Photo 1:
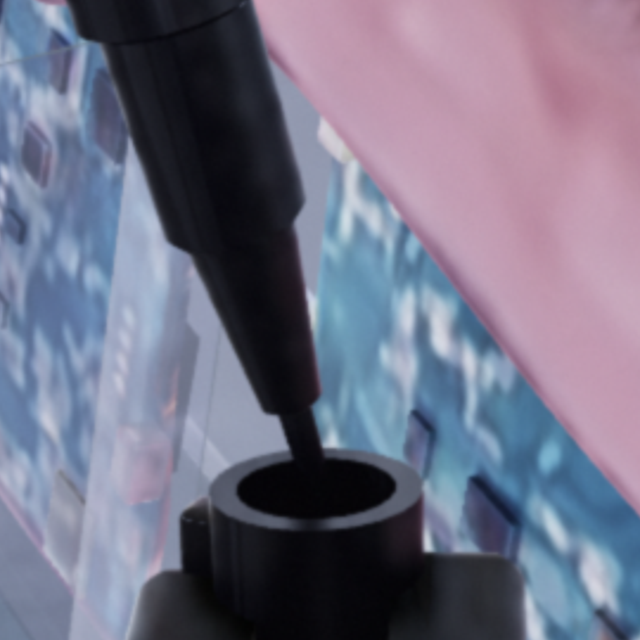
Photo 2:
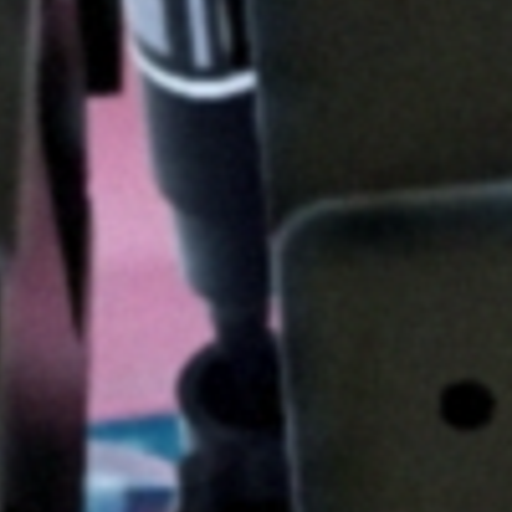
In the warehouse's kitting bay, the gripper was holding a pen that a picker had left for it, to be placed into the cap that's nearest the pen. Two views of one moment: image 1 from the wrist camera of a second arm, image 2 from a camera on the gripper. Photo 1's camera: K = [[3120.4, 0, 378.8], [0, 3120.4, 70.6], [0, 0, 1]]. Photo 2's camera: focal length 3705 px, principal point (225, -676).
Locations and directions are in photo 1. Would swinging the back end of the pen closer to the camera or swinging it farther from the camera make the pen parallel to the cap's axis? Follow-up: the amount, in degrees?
4° farther
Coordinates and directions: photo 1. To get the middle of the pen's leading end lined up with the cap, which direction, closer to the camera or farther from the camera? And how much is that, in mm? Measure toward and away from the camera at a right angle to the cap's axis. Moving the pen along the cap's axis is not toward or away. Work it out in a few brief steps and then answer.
Photo 1: leading end at (314, 476), cap at (316, 489)
Photo 2: leading end at (247, 380), cap at (255, 386)
Let g be the gap along the axis, d the offset away from photo 1's camera, and s the offset to the right in photo 1
s ≈ 0.0 mm
In photo 1 it looks 0.7 mm out along the axis: 0.92 g + 0.4 d = 0.7
In photo 2 it looks -0.5 mm across the axis (right is positive): -0.95 d + 0.3 s = -0.5
Solving: g = 0.5 mm, d = 0.5 mm
Final answer: 0.5 mm closer
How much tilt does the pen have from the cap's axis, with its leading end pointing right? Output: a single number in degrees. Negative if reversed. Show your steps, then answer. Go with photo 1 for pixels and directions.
Leading end at (314, 476)
20 mm back along its center line: (207, 123)
If it were straight, that would be at (303, 99)
The difference has a component of 96.3 px left
At about 20.4 px/mm, that's 96.3 / 20.4 = 4.7 mm
Its back end leans asin(4.7 / 20) = 14° that way, so its leading end points right
Final answer: 14
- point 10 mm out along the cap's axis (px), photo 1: (310, 304)
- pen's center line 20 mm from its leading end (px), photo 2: (230, 214)
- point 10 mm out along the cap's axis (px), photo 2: (244, 276)
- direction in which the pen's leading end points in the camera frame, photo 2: [0.06, 0.73, 0.68]
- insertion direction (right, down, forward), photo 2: [0.08, 0.88, 0.48]
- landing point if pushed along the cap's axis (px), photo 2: (248, 386)
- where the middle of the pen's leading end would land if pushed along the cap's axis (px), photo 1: (315, 485)
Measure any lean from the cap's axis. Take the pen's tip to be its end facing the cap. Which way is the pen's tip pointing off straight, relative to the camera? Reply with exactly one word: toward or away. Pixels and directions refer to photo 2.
away
